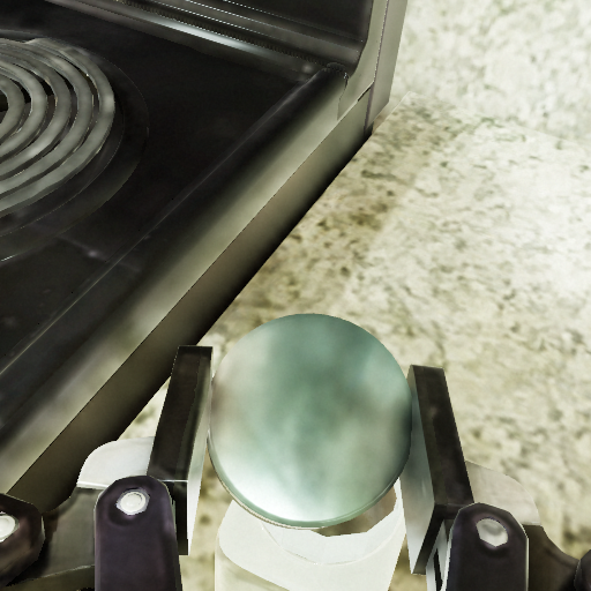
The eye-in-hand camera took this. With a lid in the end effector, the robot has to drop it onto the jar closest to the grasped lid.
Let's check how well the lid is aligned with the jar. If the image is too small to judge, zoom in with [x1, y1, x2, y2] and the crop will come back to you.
[160, 230, 510, 580]
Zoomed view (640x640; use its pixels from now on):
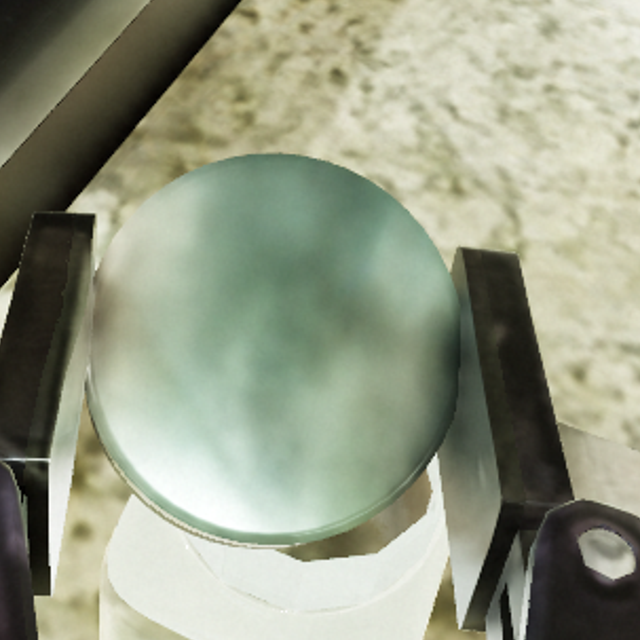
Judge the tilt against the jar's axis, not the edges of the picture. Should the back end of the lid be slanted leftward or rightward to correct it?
It should be slanted leftward.
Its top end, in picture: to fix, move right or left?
left
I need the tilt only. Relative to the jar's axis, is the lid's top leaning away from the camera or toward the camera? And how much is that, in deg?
24 deg toward
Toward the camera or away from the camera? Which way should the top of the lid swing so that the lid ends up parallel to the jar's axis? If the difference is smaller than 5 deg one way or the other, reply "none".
Away
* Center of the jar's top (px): [314, 430]
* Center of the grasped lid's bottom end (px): [262, 357]
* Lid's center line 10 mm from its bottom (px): [268, 345]
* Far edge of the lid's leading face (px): [299, 188]
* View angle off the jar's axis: 29 deg
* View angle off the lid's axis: 9 deg
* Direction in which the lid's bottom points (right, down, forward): [-0.05, 0.33, 0.94]
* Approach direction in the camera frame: [-0.07, 0.68, 0.73]
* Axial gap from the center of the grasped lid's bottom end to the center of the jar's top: 17 mm
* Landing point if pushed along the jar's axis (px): [253, 424]
